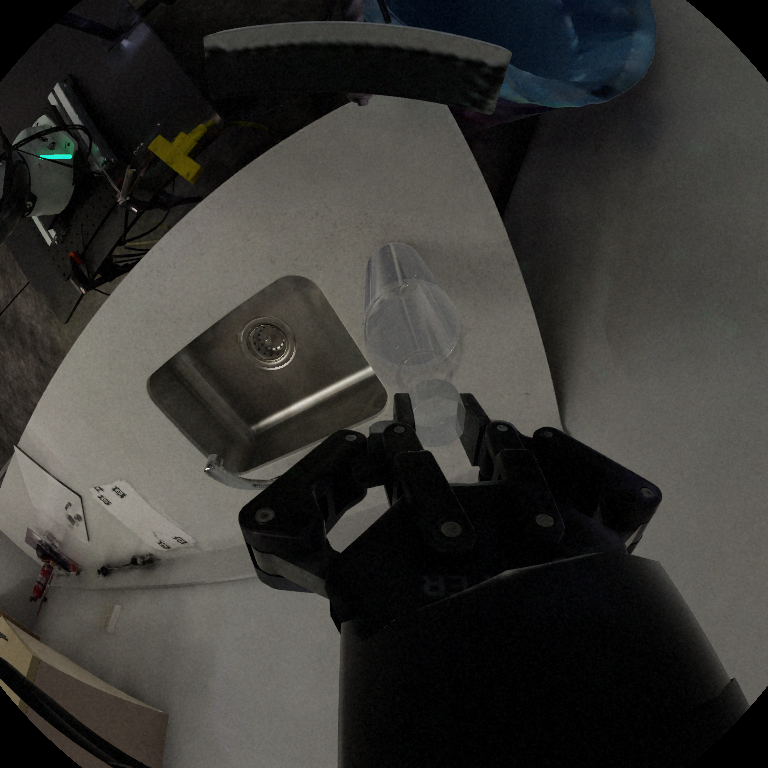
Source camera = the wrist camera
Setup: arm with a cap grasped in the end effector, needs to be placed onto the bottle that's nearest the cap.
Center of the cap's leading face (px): [432, 404]
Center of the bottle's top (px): [425, 376]
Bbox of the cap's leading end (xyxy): [404, 378, 460, 427]
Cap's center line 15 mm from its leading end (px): [436, 421]
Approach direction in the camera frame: [-0.04, -0.54, 0.84]
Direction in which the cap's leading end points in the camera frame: [-0.01, -0.49, 0.87]
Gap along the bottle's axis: 21.9 mm
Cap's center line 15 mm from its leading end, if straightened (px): [437, 422]
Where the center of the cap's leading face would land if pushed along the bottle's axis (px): [426, 381]
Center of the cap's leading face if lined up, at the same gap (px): [431, 398]
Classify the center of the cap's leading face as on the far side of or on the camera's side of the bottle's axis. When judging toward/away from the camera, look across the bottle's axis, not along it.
Far side
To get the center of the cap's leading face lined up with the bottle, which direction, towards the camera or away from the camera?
Towards
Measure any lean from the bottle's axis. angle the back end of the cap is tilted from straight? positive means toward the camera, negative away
+3°
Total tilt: 3°
